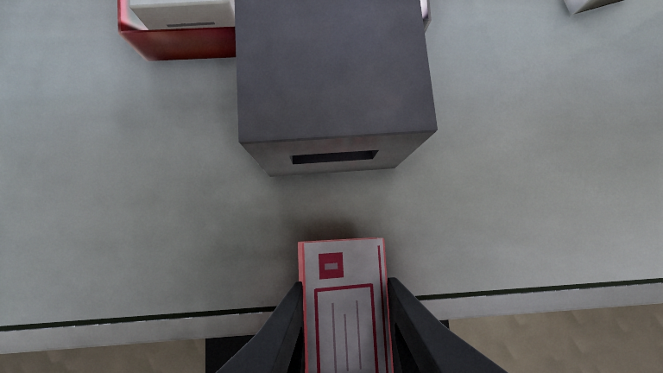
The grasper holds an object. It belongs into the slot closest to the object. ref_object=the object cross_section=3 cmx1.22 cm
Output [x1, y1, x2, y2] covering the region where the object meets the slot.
[160, 13, 520, 373]
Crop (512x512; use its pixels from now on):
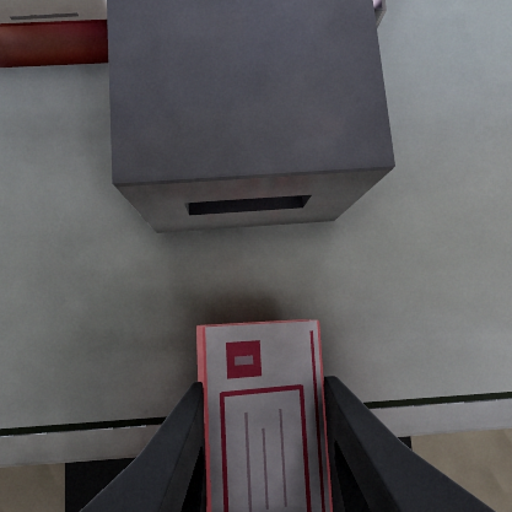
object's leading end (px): (256, 322)
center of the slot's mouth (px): (247, 205)
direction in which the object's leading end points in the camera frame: [-0.05, -0.99, 0.14]
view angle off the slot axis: 75.8°
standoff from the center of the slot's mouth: 29.8 mm
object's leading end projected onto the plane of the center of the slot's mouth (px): (247, 211)
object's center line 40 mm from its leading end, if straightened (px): (269, 487)
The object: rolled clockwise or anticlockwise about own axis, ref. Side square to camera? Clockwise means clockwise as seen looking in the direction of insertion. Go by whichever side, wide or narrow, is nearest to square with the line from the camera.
clockwise
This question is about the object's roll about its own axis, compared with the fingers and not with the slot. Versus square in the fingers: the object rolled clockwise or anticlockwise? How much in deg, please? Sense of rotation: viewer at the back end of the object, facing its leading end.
clockwise, 14.6°
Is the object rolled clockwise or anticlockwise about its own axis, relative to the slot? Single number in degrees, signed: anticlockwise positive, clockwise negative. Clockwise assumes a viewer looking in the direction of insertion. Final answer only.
-11.3
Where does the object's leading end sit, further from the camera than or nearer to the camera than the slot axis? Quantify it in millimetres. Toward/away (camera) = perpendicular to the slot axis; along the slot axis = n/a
further, 6.2 mm
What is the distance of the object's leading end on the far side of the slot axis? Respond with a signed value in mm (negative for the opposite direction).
6.2
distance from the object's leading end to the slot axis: 6.2 mm
